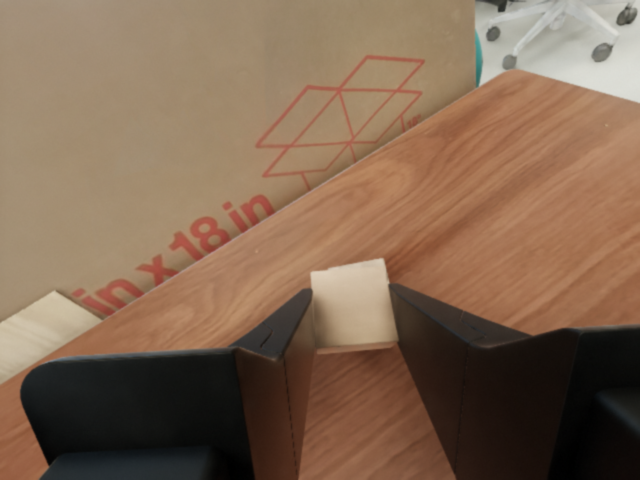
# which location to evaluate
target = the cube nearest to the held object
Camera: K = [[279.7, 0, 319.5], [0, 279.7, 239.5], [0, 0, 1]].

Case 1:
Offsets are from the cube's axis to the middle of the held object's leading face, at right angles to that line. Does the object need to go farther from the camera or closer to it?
Farther from the camera, by 14.2 mm.

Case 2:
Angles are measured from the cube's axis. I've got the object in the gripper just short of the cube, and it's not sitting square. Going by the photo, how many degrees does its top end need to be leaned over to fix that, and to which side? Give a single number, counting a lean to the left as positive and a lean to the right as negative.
11°

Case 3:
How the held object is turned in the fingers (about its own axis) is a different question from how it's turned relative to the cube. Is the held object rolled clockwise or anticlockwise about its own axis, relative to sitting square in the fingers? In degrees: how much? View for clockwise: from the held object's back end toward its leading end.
2° anticlockwise

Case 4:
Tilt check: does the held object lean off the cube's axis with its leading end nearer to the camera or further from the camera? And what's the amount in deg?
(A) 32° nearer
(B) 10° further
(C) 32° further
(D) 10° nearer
B

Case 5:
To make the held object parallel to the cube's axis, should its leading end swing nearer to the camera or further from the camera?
Nearer

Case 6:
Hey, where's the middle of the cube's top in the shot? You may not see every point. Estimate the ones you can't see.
(359,288)

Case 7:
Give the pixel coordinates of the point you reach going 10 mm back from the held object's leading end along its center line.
(351,308)

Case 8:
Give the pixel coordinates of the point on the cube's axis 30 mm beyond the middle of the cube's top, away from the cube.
(347,255)

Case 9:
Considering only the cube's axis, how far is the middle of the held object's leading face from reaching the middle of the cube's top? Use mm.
10.4 mm

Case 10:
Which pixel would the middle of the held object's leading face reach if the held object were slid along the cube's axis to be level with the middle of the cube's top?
(353,323)
